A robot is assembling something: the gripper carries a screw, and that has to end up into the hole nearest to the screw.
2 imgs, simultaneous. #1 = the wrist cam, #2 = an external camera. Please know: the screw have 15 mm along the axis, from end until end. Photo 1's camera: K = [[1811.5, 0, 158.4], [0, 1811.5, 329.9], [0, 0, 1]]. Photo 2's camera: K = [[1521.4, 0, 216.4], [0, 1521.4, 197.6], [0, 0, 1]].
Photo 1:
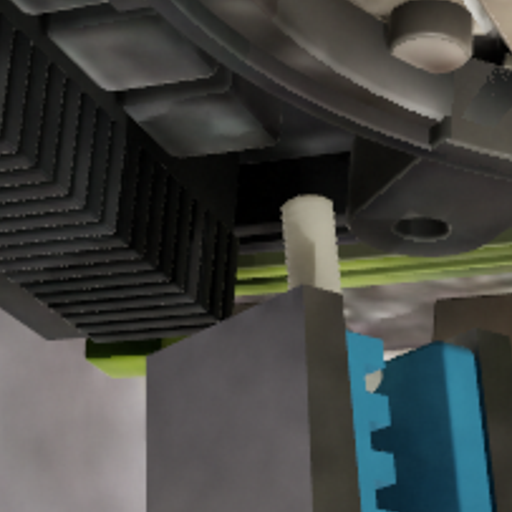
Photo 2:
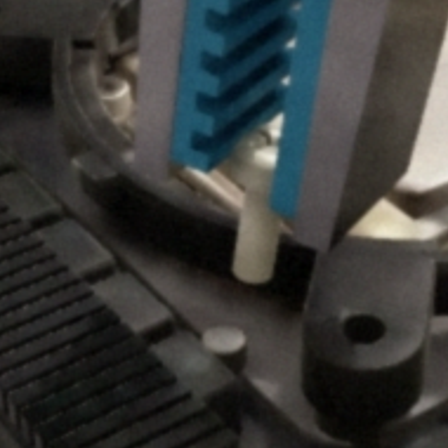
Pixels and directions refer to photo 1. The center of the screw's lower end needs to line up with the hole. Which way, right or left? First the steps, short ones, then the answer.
Leading end at (306, 202), hole at (421, 229)
Gap along the axis ≈ 1.9 mm
Pushed straight in, it lands at (308, 179)
Its miss has a component of 116.6 px left
Scale that way ≈ 13.1 px/mm
Offset = 116.6 / 13.1 = 8.9 mm
Answer: Right

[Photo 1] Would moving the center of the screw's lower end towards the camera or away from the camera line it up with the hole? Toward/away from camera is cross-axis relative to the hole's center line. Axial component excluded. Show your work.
Photo 1: leading end at (306, 202), hole at (421, 229)
Photo 2: leading end at (251, 274), hole at (363, 327)
Let g be the gap along the axis, d the offset away from photo 1's camera, and s the offset to the right in photo 1
s ≈ -8.9 mm
In photo 1 it looks -1.7 mm out along the axis: 0.92 g + 0.4 d + 0.01 s = -1.7
In photo 2 it looks 4.8 mm out along the axis: 0.76 g - 0.61 d + 0.2 s = 4.8
Solving: g = 1.9 mm, d = -8.4 mm
Answer: Away

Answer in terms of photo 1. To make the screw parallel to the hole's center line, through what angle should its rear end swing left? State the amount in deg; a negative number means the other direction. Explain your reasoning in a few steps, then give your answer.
Leading end at (306, 202)
10 mm back along its center line: (318, 327)
If it were straight, that would be at (297, 327)
The difference has a component of 21.2 px right
At about 13.8 px/mm, that's 21.2 / 13.8 = 1.5 mm
Its rear end leans asin(1.5 / 10) = 9° that way, so its leading end points left
Answer: +9
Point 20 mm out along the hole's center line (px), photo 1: (409, 474)
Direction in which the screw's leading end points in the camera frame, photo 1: [-0.06, -0.94, 0.35]
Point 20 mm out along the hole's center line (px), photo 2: (369, 151)
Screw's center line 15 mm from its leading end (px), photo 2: (273, 143)
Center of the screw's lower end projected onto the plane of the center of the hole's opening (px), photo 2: (252, 289)

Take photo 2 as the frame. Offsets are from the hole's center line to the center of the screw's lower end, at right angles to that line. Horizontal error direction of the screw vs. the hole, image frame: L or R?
L

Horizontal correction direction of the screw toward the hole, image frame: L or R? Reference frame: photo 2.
R
